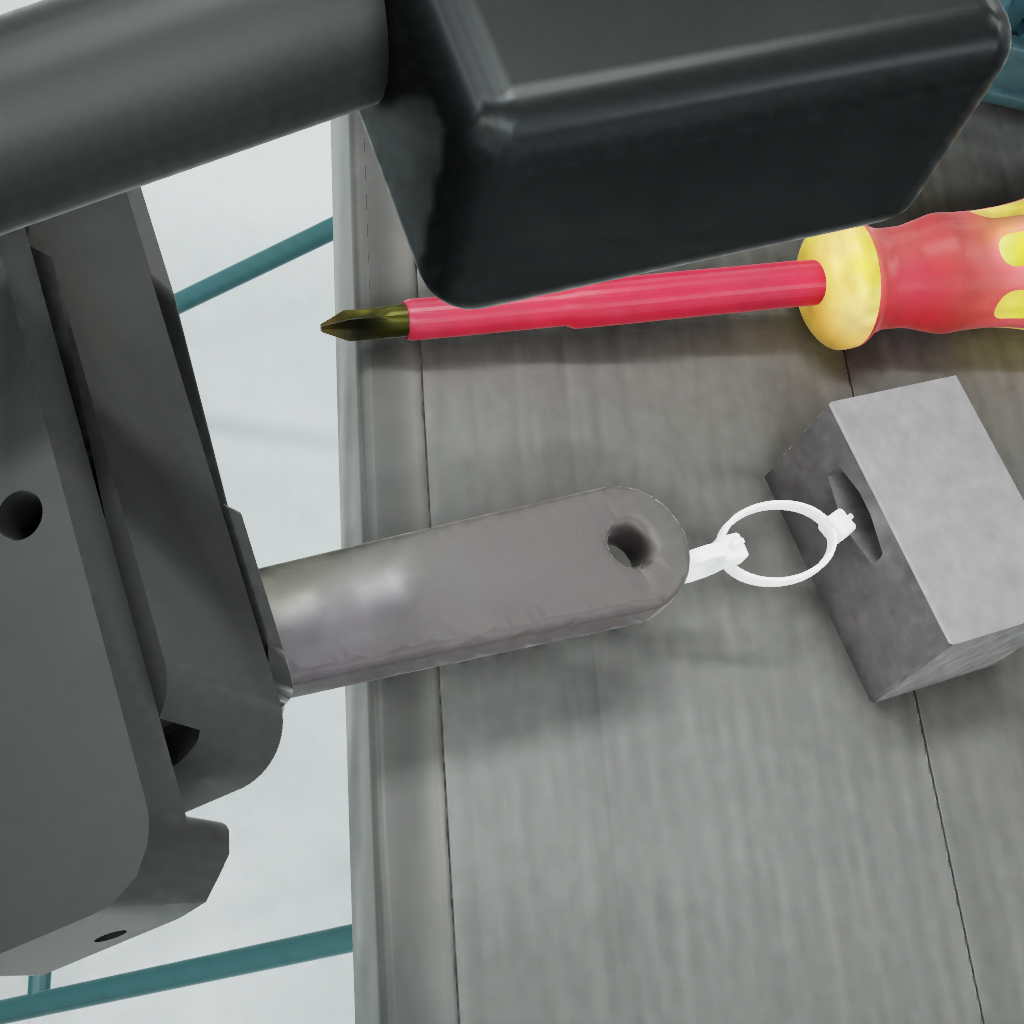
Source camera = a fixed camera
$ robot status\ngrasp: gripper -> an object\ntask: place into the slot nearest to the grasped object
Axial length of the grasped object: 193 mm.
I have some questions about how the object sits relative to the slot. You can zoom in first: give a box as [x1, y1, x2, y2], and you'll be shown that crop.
[600, 470, 930, 800]
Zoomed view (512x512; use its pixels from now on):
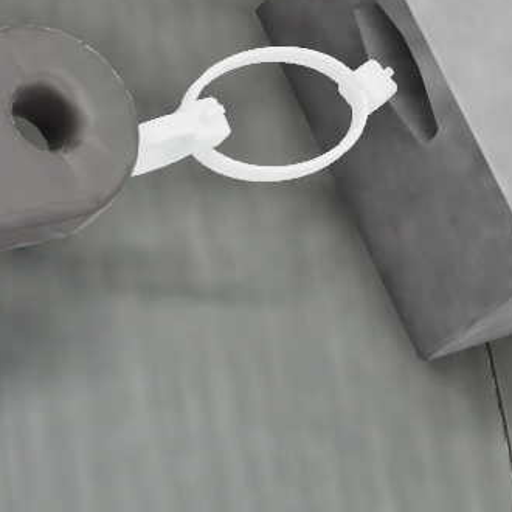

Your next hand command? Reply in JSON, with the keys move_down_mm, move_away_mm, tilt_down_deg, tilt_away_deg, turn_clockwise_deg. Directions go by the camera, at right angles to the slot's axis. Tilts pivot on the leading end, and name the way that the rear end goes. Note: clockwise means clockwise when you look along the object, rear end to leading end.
{"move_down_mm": -1.5, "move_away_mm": -1.1, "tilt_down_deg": 0, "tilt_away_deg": 2, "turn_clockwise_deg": 0}
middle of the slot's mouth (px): [395, 69]
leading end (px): [392, 83]
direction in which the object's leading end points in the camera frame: [0.88, -0.19, 0.44]
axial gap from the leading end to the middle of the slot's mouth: 0.1 mm
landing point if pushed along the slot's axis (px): [393, 83]
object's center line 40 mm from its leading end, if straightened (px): [88, 160]
